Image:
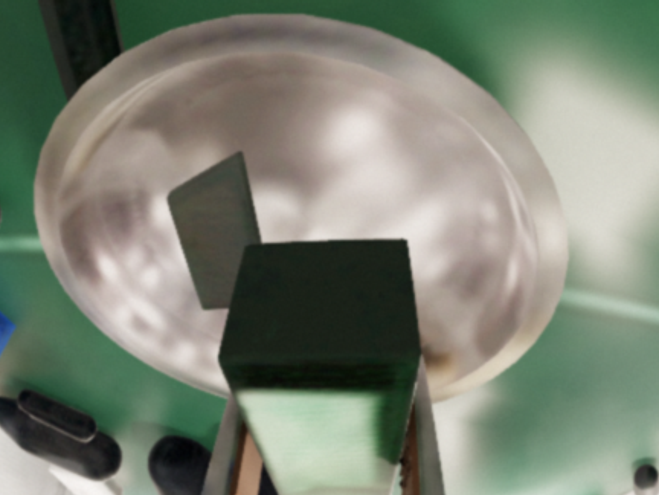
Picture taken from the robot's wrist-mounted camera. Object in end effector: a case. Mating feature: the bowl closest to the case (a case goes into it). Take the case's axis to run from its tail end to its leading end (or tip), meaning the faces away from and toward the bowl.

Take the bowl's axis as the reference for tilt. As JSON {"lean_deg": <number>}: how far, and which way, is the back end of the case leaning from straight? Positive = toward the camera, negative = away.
{"lean_deg": 4.0}
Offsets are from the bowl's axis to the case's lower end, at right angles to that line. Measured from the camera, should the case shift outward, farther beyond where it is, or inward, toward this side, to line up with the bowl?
Inward
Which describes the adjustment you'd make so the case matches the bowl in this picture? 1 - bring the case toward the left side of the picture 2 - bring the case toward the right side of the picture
1
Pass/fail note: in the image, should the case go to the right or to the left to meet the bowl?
To the left
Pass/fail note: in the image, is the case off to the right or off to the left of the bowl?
Off to the right
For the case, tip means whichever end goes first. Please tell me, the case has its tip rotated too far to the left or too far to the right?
Too far to the left.
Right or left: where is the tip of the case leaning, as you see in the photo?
left
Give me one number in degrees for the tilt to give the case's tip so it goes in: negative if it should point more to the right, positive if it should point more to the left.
-3.8°
